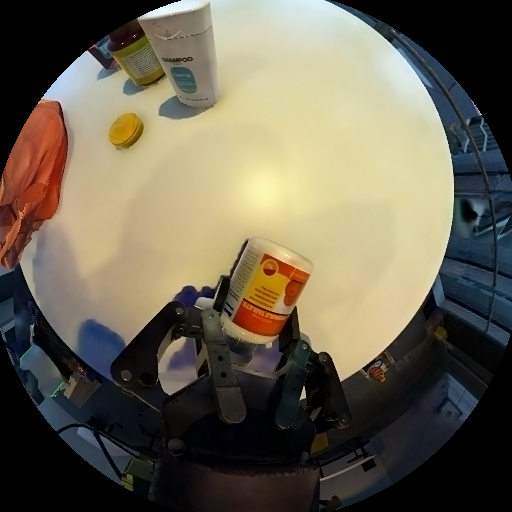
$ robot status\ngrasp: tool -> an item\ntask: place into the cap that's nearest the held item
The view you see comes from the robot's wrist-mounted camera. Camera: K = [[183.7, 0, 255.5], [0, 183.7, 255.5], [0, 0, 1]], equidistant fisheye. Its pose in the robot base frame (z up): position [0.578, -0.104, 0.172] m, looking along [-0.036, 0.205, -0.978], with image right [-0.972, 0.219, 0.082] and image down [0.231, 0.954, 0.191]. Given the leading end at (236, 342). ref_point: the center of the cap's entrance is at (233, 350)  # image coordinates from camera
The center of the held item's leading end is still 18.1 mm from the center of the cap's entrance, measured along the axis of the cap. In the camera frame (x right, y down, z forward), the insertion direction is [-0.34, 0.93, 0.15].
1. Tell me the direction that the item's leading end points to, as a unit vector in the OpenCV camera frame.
[-0.43, 0.90, 0.06]

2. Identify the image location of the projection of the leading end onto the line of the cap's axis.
(239, 337)

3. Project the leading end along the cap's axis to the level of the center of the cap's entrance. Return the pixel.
(231, 356)

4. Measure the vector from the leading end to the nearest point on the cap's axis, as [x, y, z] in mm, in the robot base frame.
[-1.7, 1.1, -9.5]

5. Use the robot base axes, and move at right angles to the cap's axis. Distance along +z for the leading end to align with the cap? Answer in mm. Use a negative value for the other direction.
-9.5

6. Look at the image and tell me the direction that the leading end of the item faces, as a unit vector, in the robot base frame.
[0.62, 0.78, 0.08]

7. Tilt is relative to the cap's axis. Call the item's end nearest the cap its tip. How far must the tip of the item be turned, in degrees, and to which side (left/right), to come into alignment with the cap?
5 degrees, right

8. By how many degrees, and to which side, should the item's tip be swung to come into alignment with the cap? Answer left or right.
5 degrees, right

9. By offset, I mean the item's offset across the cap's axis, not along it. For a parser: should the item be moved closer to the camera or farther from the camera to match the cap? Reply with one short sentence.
It should be moved farther from the camera.

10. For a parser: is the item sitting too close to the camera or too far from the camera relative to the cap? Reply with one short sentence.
It is too close to the camera.

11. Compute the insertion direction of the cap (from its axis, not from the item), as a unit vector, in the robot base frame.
[0.54, 0.84, 0.00]

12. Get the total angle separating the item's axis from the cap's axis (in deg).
8°

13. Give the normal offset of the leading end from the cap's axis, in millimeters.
9.7 mm
